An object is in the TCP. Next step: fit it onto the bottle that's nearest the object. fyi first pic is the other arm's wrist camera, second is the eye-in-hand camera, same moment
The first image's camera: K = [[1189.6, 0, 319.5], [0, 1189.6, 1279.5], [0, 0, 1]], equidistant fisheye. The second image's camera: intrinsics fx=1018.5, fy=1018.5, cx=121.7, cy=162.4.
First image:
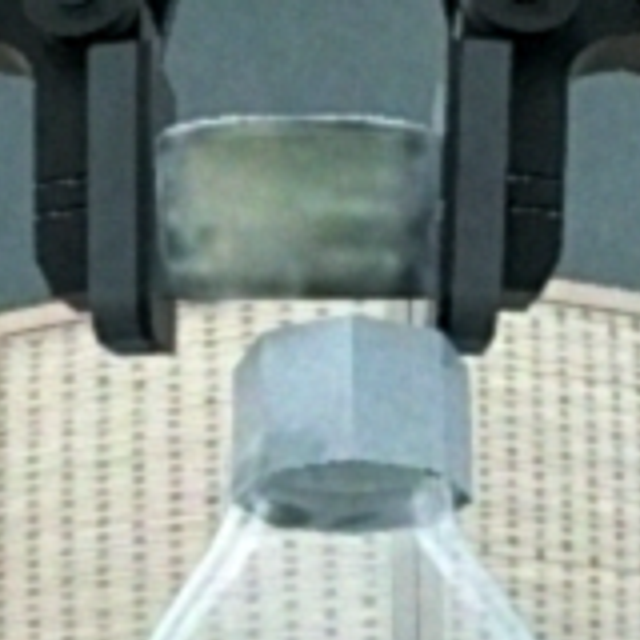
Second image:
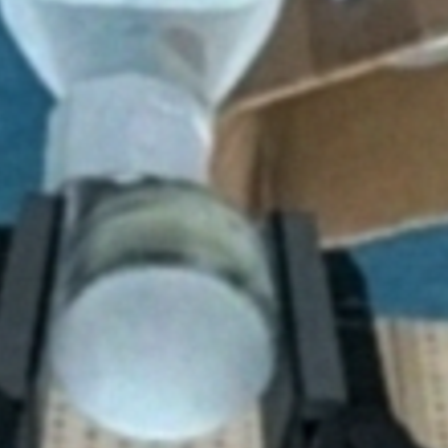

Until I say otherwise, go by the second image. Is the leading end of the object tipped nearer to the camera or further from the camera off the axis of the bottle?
further
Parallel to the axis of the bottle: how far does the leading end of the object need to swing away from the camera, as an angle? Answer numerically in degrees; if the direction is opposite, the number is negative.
-33.2
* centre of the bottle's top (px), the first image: (351, 365)
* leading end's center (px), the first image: (298, 292)
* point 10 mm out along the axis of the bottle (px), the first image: (350, 294)
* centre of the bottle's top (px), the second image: (125, 212)
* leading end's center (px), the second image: (161, 271)
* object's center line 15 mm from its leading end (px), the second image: (162, 327)
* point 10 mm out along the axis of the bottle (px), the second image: (123, 269)
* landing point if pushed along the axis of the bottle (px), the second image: (162, 213)
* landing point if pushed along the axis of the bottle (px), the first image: (299, 364)
